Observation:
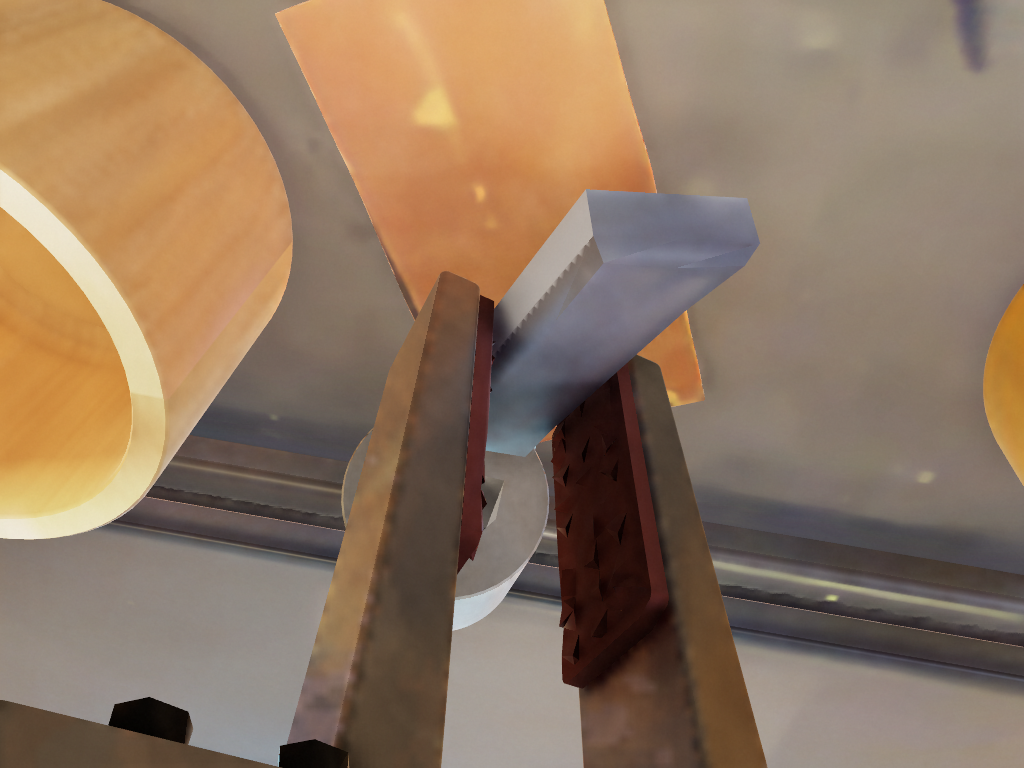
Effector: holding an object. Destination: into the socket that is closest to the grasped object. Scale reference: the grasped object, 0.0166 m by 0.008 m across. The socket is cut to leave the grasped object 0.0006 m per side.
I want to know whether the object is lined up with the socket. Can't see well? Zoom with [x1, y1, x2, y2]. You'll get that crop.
[290, 130, 810, 650]
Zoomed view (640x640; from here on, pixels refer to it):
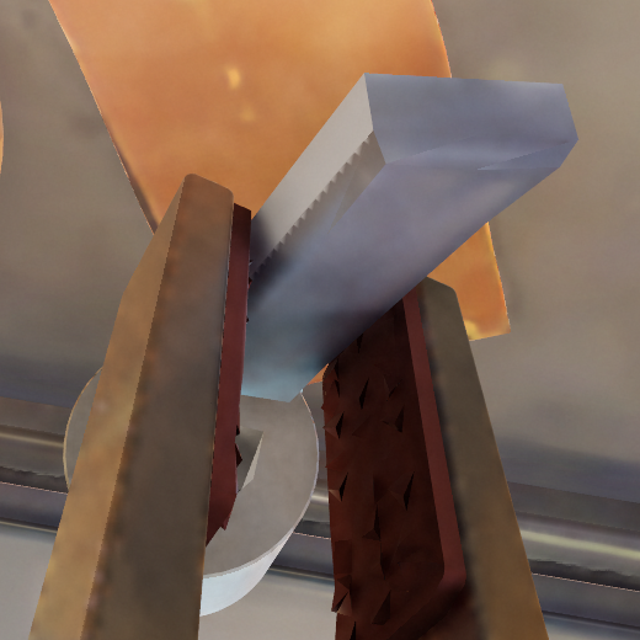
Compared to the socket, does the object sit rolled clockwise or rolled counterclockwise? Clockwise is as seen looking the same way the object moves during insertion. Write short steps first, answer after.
Across its leading end, its midline runs from (165,362) to (291,379)
Matched to the socket, that would run from (167,346) to (290,394)
So it's rolled about 15° counterclockwise
Final answer: Counterclockwise
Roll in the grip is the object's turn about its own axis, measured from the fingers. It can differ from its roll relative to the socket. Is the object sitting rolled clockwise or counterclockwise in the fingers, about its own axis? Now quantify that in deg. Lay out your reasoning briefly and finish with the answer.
Across its leading end, its midline runs from (165,362) to (291,379)
Square in the fingers, that would run from (167,346) to (290,394)
So it's rolled about 15° counterclockwise
Final answer: Counterclockwise, 15 deg
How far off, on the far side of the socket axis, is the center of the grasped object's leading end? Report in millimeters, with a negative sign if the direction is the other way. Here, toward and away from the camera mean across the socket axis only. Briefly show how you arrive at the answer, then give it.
Leading end at (230,370), socket at (193,447)
Gap along the axis ≈ 20.1 mm
Pushed straight in, it lands at (217,424)
Its miss has a component of 27.7 px away from the camera
Scale that way ≈ 6.91 px/mm
Offset = 27.7 / 6.91 = 4.0 mm
Final answer: 4.0
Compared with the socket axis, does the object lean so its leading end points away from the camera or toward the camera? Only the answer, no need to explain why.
Toward
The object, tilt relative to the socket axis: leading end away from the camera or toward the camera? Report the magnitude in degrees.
Toward, 8 deg
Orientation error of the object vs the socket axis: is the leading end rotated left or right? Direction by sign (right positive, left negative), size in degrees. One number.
-17
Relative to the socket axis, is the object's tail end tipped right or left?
Right
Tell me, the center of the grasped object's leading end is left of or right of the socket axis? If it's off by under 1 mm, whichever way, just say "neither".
Right
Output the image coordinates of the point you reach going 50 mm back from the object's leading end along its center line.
(475,113)
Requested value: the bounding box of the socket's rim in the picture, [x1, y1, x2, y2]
[120, 401, 263, 495]
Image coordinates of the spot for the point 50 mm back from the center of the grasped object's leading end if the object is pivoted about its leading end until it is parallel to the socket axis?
(290,123)
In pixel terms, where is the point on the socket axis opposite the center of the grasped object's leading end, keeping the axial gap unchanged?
(202,396)
